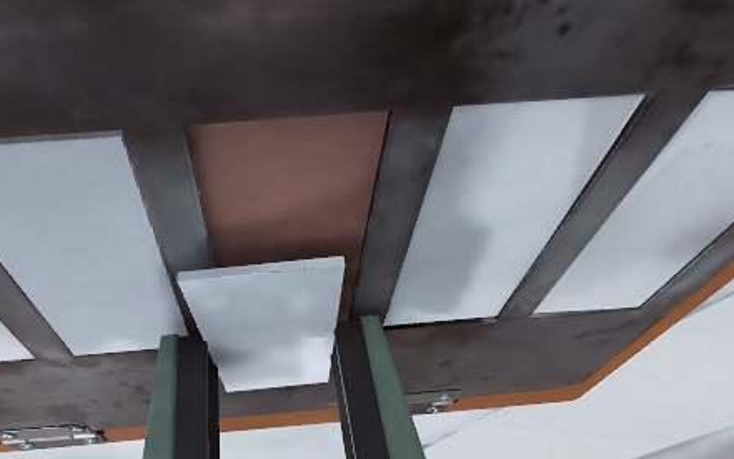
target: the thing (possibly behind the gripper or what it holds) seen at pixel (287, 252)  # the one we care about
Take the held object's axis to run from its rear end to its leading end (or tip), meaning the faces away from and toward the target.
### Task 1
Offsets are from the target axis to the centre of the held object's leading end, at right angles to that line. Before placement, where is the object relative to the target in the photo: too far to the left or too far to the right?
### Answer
It's too far to the left.
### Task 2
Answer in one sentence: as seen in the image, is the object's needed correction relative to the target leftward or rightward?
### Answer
Its needed correction is rightward.
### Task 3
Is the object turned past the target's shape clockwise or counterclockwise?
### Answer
counterclockwise
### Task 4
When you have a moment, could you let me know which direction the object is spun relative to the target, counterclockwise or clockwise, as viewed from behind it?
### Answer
Counterclockwise
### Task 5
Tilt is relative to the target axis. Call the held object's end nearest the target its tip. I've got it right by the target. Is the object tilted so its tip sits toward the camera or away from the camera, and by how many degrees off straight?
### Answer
Tip toward the camera, 5°
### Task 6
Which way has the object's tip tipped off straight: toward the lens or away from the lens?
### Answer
Toward the lens, by 5°.
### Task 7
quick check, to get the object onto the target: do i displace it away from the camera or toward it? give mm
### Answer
toward the camera, 29.0 mm
